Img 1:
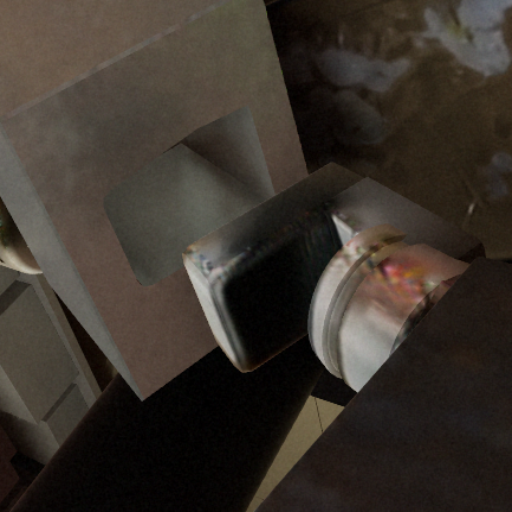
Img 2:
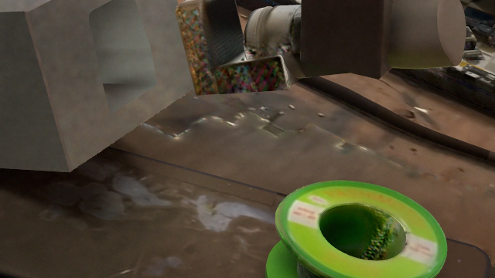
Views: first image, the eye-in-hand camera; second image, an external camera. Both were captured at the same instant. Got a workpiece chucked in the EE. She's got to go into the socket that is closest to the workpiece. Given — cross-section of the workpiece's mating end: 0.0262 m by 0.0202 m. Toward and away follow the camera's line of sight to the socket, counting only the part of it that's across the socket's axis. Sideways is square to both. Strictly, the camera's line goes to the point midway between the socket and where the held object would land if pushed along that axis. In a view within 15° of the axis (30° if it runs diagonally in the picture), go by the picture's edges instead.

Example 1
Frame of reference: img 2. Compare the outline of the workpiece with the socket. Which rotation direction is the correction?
Counterclockwise

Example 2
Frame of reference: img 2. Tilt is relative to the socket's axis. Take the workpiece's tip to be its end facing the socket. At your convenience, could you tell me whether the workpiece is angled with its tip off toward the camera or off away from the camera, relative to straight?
Toward

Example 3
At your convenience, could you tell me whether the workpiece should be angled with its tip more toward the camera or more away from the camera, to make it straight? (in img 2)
Away

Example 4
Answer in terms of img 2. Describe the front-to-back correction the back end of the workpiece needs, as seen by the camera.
Leaning toward the camera

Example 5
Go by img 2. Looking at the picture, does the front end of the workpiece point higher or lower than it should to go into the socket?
lower

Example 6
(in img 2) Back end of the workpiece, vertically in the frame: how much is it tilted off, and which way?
4°, up

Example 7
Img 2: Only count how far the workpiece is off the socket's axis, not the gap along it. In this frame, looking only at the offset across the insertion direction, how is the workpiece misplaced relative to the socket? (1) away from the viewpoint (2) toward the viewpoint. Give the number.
1

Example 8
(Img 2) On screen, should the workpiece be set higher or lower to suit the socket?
lower
